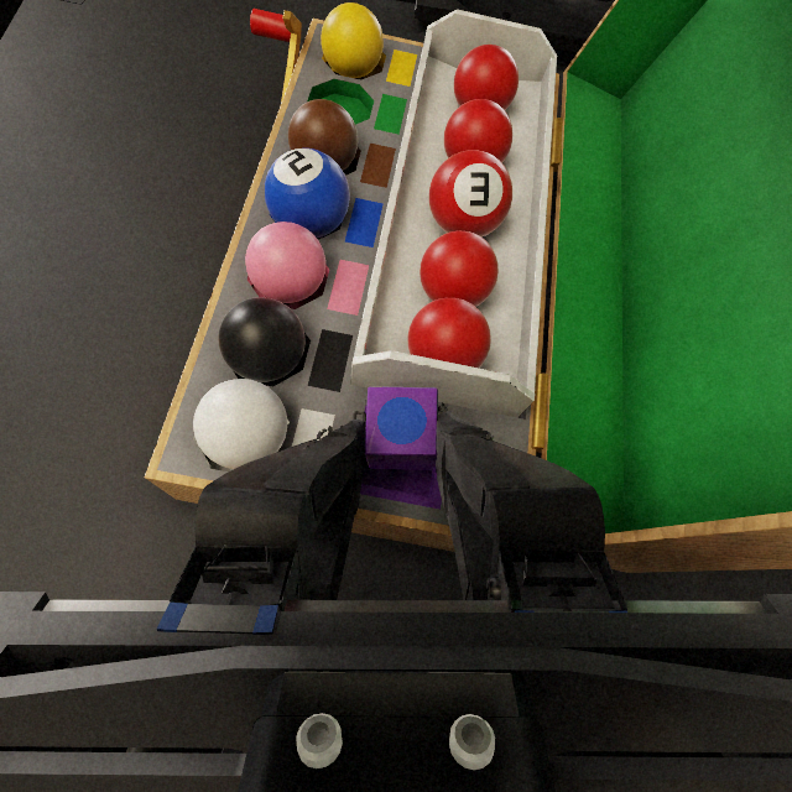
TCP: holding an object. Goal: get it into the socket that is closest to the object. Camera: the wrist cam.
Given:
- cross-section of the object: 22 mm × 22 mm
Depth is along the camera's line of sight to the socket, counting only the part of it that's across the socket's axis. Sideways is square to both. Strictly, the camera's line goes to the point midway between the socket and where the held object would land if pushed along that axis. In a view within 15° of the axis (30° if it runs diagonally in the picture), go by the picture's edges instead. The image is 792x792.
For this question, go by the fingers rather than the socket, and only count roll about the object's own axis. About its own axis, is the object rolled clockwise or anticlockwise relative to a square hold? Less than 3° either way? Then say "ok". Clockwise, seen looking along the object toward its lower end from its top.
ok

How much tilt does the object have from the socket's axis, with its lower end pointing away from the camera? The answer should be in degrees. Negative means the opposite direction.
6

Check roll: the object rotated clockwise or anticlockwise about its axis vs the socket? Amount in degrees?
Anticlockwise, 9°

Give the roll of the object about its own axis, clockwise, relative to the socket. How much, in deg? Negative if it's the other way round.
-9

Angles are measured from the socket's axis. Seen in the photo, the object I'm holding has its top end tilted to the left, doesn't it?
Yes

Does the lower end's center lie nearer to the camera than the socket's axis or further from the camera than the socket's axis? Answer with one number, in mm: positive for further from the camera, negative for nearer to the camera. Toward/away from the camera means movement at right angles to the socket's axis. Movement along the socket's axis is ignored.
4
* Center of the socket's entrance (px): x=401, y=455
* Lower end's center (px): x=402, y=438
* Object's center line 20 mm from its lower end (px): x=402, y=422
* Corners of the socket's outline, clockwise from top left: x=373, y=415, x=442, y=430, x=431, y=498, x=358, y=482
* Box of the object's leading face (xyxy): [369, 407, 434, 470]
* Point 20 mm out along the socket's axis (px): x=409, y=438
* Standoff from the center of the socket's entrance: 5 mm
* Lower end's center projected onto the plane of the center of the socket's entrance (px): x=400, y=442
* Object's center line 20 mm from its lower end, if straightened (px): x=410, y=418
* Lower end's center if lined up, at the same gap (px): x=403, y=452
